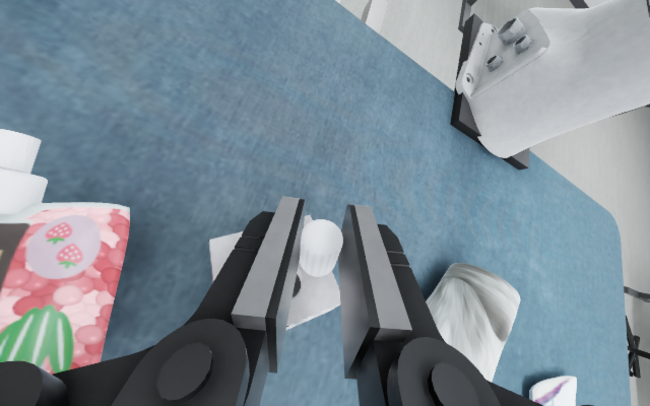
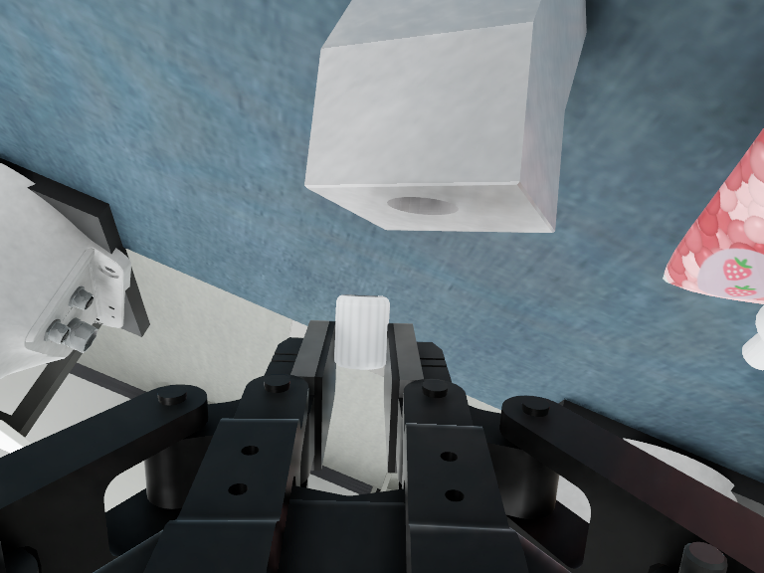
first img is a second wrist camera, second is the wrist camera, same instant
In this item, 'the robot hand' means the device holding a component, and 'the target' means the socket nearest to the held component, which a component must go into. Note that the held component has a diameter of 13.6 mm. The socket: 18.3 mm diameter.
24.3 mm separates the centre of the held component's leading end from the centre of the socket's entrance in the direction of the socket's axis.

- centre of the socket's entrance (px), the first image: (282, 280)
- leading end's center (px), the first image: (317, 260)
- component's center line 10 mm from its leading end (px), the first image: (319, 247)
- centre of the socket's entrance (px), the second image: (422, 206)
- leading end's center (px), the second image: (363, 295)
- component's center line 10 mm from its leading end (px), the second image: (361, 334)
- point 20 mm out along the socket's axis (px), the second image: (414, 283)
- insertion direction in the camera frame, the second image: [0.11, -0.99, 0.10]
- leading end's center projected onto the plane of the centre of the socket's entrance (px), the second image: (373, 203)
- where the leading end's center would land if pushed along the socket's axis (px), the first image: (310, 276)

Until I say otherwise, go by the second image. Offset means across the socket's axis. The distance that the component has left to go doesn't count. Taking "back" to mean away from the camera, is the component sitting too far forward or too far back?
too far back

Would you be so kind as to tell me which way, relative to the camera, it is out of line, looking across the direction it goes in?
Away from the camera

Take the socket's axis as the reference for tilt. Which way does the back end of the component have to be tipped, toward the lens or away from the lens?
Toward the lens

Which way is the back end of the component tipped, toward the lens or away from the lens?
Away from the lens

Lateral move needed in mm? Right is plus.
13 mm

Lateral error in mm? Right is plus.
-13 mm
